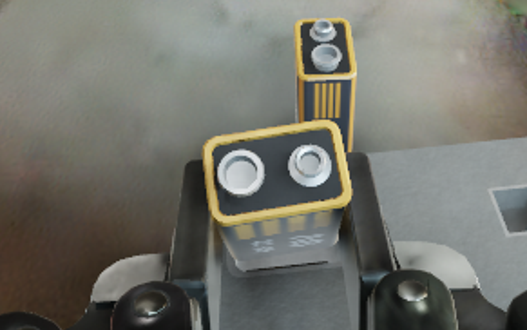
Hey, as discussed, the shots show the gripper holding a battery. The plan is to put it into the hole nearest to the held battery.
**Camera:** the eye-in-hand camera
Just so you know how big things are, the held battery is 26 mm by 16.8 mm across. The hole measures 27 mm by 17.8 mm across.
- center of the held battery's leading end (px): [280, 218]
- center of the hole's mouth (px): [288, 234]
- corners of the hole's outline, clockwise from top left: [231, 210], [337, 198], [349, 260], [236, 273]
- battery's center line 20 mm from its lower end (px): [278, 200]
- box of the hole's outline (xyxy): [231, 198, 349, 273]
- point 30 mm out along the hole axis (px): [286, 156]
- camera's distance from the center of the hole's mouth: 18.6 cm
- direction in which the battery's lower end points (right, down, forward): [0.04, 0.40, 0.92]
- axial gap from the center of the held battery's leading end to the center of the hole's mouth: 7.0 mm
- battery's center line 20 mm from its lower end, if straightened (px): [278, 166]
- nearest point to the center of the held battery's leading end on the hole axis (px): [288, 218]
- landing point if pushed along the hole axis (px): [281, 235]

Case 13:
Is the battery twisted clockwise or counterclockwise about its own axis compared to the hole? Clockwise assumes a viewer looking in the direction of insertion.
counterclockwise

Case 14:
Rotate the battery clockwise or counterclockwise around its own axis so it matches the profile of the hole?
clockwise

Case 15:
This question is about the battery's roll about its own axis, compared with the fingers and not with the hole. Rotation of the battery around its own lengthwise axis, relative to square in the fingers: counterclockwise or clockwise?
counterclockwise

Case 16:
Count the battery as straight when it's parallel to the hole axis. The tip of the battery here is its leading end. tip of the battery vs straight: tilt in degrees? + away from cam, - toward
+23°
